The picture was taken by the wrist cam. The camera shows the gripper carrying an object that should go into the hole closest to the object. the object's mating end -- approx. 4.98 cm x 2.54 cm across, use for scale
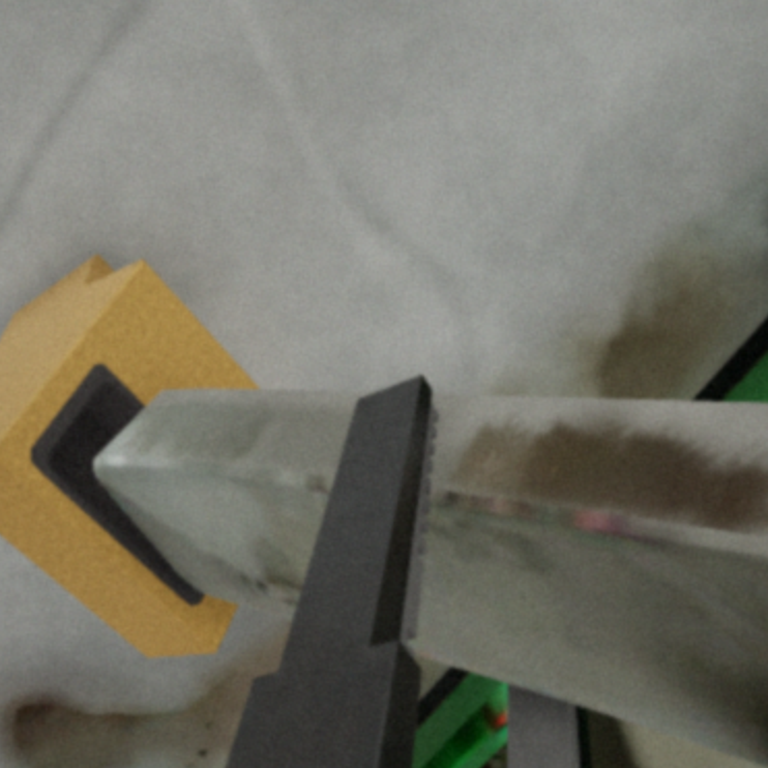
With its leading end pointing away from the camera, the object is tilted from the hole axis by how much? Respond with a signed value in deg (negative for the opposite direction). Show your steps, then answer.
Leading end at [172, 491]
50 mm back along its center line: [297, 514]
If it were straight, that would be at [317, 457]
The difference has a component of 25.5 px towards the camera
At about 3.16 px/mm, that's 25.5 / 3.16 = 8.1 mm
Its tail end leans asin(8.1 / 50) = 9° that way, so its leading end points away from the camera
=> 9
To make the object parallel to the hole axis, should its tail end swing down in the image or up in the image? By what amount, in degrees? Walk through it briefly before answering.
Leading end at [172, 491]
50 mm back along its center line: [297, 514]
If it were straight, that would be at [317, 457]
The difference has a component of 49.3 px down in the image
At about 4.68 px/mm, that's 49.3 / 4.68 = 10.5 mm
Its tail end leans asin(10.5 / 50) = 12° that way, so its leading end points up in the image
=> Up, 12°
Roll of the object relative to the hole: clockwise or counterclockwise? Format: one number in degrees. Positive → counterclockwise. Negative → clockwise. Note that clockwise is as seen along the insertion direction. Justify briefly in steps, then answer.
Across its leading end, its midline runs from [138, 529] to [205, 455]
Matched to the hole, that would run from [140, 532] to [202, 452]
So it's rolled about 5° clockwise
=> -5
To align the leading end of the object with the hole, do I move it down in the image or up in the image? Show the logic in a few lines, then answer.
Leading end at [172, 491], hole at [147, 486]
Gap along the axis ≈ 8.2 mm
Pushed straight in, it lands at [152, 496]
Its miss has a component of 10.6 px down in the image
Scale that way ≈ 3.92 px/mm
Offset = 10.6 / 3.92 = 2.7 mm
=> Up
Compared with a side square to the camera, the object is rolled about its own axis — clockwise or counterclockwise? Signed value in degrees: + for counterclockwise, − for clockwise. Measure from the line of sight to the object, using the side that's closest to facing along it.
-35
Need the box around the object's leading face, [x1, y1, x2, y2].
[87, 398, 246, 583]
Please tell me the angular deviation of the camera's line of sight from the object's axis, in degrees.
32°
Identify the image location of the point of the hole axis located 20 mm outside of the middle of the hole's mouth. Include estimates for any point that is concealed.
[198, 474]
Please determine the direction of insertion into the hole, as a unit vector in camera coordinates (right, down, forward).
[-0.77, 0.26, 0.59]
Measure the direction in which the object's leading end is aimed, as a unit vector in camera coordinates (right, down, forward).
[-0.69, 0.04, 0.72]
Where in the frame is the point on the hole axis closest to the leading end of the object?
[168, 481]
